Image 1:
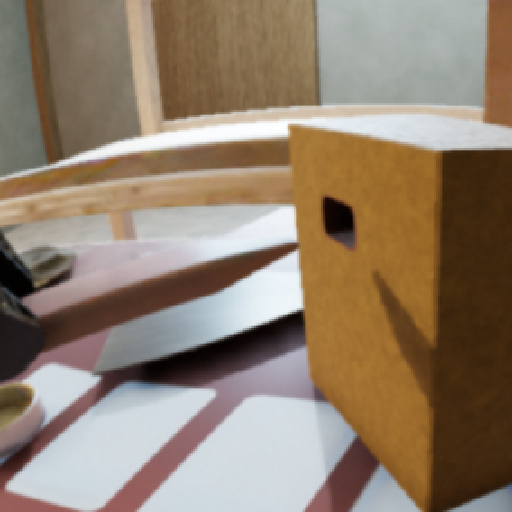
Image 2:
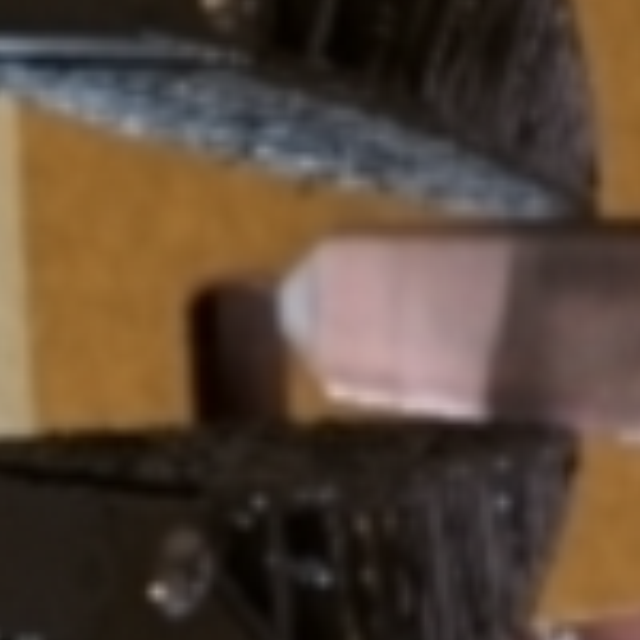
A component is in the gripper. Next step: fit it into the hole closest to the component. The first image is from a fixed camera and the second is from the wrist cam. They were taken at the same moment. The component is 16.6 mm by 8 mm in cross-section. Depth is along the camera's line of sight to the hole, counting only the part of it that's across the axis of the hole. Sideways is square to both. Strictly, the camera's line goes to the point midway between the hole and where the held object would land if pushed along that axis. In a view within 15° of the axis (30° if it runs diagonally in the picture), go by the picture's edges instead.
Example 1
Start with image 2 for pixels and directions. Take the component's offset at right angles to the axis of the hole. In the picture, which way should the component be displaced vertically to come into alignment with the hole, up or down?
Down
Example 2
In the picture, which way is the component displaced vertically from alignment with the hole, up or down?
Up
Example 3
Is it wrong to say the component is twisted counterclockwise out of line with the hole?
Yes
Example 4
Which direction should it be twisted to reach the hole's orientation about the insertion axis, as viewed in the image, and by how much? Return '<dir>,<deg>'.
counterclockwise,5
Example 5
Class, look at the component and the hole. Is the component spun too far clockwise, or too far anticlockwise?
clockwise
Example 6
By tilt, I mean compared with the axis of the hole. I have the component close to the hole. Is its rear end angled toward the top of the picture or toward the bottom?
Top
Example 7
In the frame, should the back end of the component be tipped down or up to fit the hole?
down
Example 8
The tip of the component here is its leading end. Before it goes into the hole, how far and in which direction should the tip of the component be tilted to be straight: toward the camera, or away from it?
2° toward the camera
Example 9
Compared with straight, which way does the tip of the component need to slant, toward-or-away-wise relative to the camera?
Toward the camera
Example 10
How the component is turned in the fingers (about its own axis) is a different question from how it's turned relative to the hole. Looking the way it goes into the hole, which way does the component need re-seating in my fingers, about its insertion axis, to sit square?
Clockwise
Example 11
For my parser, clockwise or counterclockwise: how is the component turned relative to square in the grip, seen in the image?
counterclockwise
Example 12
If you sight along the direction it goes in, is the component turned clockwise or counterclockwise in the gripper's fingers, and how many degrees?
Counterclockwise, 4 degrees
